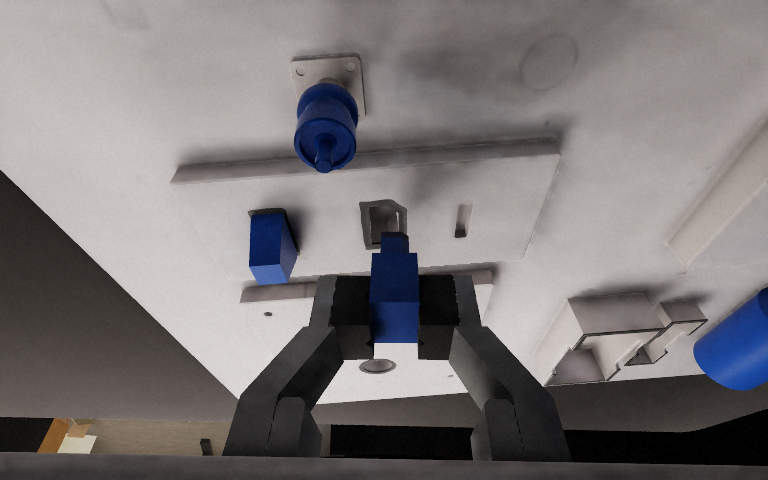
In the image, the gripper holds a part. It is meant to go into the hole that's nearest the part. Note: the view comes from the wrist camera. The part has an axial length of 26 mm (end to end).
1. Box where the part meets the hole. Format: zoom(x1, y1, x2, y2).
zoom(230, 160, 440, 370)
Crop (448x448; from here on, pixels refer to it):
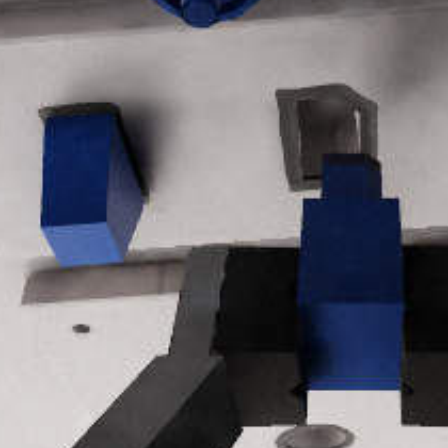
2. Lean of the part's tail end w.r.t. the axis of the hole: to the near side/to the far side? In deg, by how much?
1 deg to the near side
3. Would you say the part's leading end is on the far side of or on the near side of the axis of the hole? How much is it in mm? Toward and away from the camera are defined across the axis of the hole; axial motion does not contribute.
2.8 mm to the near side
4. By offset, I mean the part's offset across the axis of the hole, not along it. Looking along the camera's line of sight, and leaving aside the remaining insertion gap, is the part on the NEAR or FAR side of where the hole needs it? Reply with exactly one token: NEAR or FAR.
NEAR
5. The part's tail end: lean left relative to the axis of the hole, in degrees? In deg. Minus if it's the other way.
5
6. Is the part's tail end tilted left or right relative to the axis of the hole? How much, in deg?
5 deg left
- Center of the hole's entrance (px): [329, 141]
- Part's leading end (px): [353, 192]
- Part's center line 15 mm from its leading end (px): [352, 277]
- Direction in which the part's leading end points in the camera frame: [0.03, -0.73, 0.68]
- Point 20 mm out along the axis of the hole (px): [337, 241]
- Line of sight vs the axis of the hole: 46 deg
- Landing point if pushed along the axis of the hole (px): [346, 127]
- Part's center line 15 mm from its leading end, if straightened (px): [362, 278]
